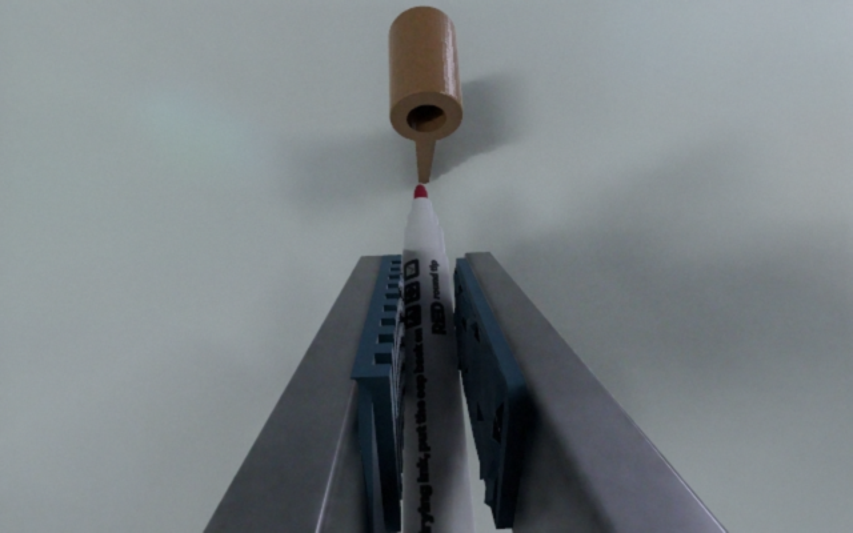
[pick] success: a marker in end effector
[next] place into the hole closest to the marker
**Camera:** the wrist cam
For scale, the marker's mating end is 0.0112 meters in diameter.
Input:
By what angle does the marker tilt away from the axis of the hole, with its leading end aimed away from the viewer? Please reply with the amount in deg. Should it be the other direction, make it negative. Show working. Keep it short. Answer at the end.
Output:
If it were straight, the marker would be seen about 61° from end-on
It's seen about 45° from end-on
Its back end leans 61 - 45 = 16° toward the viewer, so its leading end points away from the viewer
Final answer: +16

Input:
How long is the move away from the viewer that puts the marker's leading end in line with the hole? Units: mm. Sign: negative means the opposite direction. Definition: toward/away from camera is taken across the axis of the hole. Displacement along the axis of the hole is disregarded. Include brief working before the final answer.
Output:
Leading end at (420, 185), hole at (426, 119)
Gap along the axis ≈ 24.4 mm
Pushed straight in, it lands at (417, 116)
Its miss has a component of 3.3 px toward the viewer
Scale that way ≈ 2.16 px/mm
Offset = 3.3 / 2.16 = 1.5 mm
Final answer: +1.5
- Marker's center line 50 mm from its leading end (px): (429, 349)
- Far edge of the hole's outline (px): (426, 132)
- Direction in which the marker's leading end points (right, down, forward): [-0.05, -0.86, 0.51]
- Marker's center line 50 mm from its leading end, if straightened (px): (427, 357)
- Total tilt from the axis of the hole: 16 degrees
